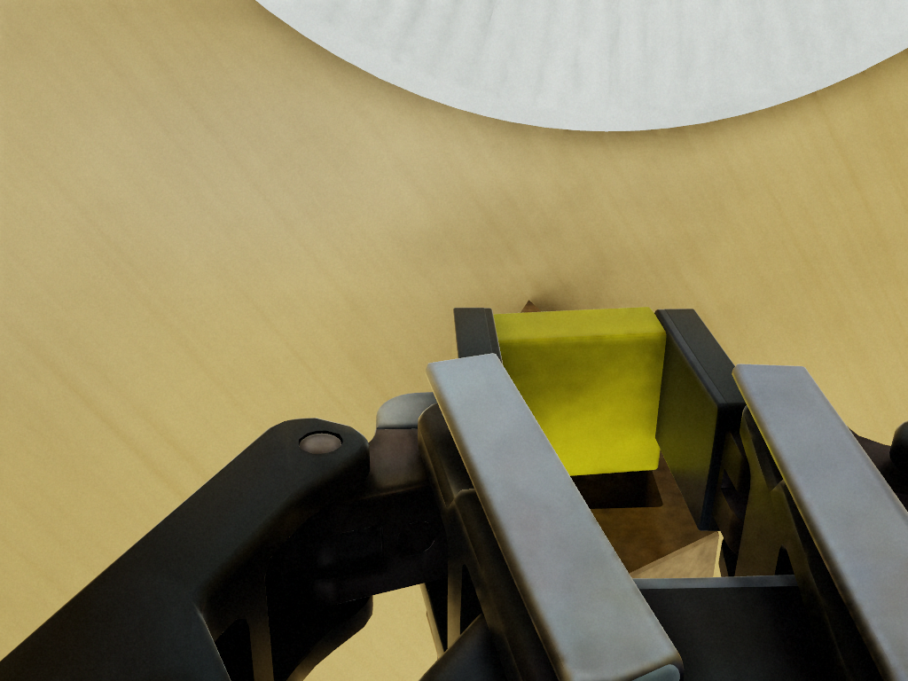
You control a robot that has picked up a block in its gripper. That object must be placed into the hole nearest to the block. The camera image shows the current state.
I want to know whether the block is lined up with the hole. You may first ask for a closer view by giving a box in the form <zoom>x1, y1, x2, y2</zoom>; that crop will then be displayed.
<zoom>390, 250, 740, 600</zoom>
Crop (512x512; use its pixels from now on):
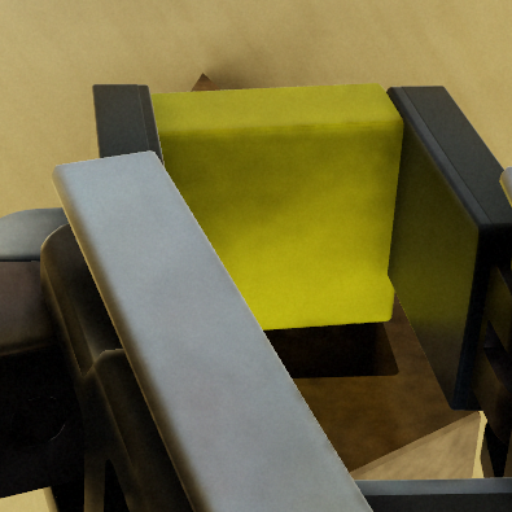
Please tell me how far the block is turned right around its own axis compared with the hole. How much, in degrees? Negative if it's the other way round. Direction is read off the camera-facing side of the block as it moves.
+7
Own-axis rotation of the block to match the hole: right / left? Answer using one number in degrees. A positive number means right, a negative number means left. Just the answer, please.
-7
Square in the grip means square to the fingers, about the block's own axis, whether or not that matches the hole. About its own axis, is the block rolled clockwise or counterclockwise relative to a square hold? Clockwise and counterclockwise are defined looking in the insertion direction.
Counterclockwise
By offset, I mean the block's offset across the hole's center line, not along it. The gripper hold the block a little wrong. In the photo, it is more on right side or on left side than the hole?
Left side
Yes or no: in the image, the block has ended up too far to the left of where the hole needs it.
Yes
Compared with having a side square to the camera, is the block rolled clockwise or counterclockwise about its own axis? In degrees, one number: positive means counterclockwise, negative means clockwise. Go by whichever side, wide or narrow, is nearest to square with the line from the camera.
+17
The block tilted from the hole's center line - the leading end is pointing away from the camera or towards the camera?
Towards
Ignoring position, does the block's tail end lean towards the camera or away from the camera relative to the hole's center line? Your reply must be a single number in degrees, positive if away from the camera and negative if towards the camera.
+5
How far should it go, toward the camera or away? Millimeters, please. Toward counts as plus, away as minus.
+0.8 mm
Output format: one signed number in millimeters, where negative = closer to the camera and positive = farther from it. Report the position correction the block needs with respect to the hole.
-0.8
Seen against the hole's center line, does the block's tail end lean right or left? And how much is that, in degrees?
1° right
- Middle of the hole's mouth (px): (257, 344)
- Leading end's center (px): (253, 305)
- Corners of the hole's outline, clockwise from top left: (122, 315), (378, 308), (400, 375), (127, 383)
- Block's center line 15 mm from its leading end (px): (260, 198)
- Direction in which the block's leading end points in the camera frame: [-0.01, 0.91, 0.41]
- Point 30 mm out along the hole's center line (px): (266, 135)
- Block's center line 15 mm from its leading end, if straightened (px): (257, 203)
